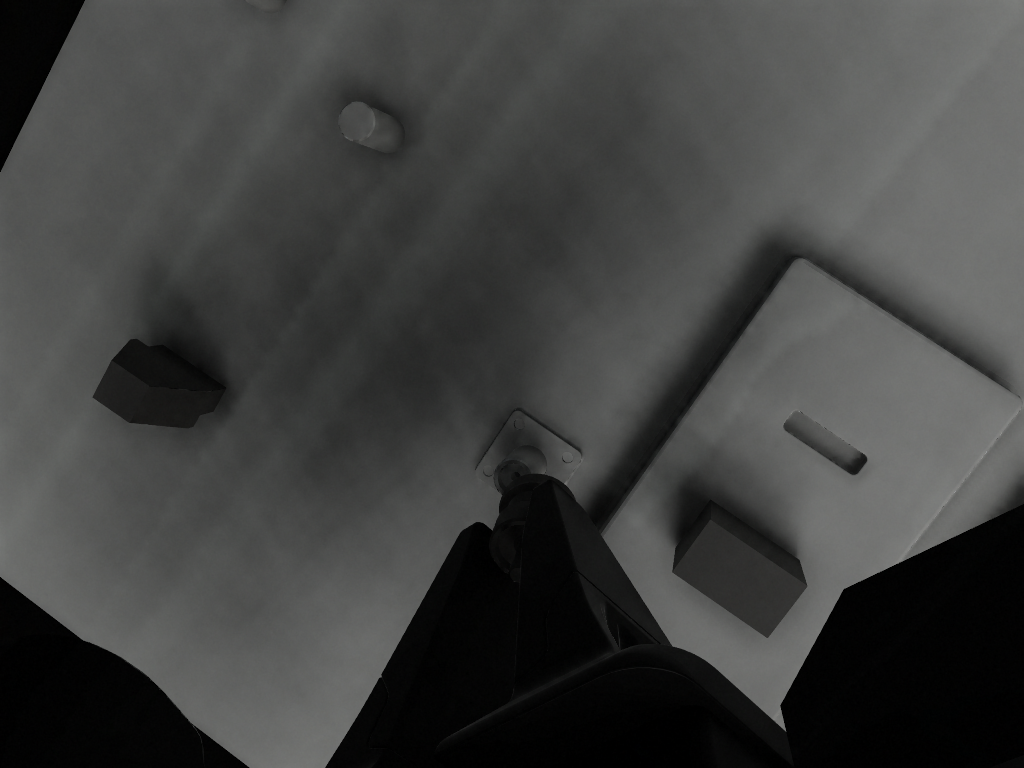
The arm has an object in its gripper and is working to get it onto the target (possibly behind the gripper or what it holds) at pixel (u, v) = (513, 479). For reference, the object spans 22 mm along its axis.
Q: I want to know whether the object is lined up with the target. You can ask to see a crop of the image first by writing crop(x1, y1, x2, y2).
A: crop(420, 400, 620, 600)
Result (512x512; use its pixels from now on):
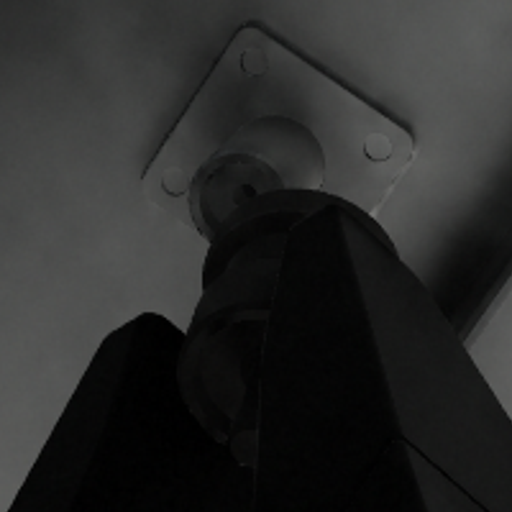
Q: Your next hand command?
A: Swing the object's tail end 19 deg up in the image, pivoting on its leading end. Shift the object 6.2 mm left and 3.7 mm up in the image. Then slide it straight on.
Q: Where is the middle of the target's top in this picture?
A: [239, 202]
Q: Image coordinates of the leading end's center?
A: [306, 270]
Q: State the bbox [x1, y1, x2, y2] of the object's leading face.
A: [209, 184, 404, 352]
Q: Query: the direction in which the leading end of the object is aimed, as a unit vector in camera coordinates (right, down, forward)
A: [0.19, -0.43, 0.88]
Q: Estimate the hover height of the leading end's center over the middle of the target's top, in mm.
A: 5.4 mm
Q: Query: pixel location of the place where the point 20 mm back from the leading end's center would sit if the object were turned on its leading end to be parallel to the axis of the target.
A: [254, 340]
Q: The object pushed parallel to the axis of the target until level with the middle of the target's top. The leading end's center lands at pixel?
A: [318, 253]
